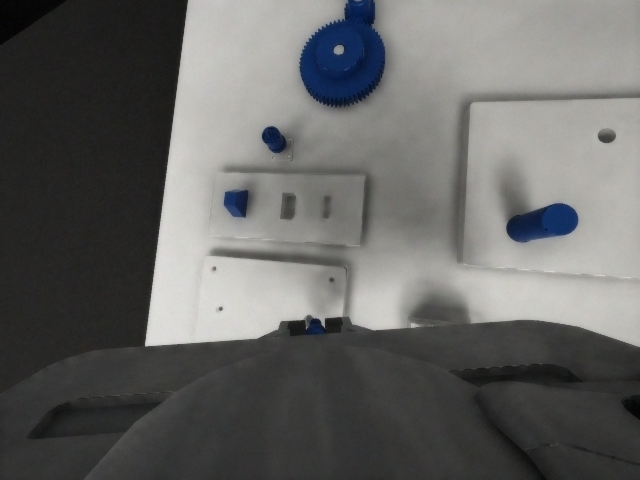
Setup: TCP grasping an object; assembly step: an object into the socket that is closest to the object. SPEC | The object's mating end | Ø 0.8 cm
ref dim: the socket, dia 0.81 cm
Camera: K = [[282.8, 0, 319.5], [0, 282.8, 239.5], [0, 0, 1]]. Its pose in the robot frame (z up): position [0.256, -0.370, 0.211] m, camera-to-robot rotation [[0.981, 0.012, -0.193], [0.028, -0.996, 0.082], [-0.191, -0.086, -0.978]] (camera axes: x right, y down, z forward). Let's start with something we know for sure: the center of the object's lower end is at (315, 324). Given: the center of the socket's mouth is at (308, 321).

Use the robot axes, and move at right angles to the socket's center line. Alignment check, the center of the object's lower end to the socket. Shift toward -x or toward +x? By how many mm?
-x, 6.7 mm
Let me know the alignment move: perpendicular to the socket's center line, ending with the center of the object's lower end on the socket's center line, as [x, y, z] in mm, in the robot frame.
[-6.7, -0.3, 0.0]
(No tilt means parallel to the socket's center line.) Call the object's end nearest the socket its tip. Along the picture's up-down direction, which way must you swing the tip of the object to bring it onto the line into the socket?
Downward
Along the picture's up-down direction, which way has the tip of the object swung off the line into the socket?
Upward
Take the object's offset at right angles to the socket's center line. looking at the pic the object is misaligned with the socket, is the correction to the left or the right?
to the left
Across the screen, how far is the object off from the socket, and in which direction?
6.7 mm to the right
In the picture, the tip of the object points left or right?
left
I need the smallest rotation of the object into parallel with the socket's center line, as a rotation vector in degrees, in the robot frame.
[-4, -13, 0]
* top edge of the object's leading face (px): (315, 317)
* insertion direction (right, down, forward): [0.19, 0.09, 0.98]
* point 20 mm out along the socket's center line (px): (301, 327)
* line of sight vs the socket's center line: 17.2 degrees
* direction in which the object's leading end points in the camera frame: [-0.03, 0.01, 1.00]
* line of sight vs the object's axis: 15.9 degrees
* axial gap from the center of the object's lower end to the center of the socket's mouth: 9.1 mm
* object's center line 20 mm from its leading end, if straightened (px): (308, 330)
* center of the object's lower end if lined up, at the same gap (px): (305, 323)
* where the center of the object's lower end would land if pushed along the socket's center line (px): (318, 321)
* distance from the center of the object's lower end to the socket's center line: 6.7 mm
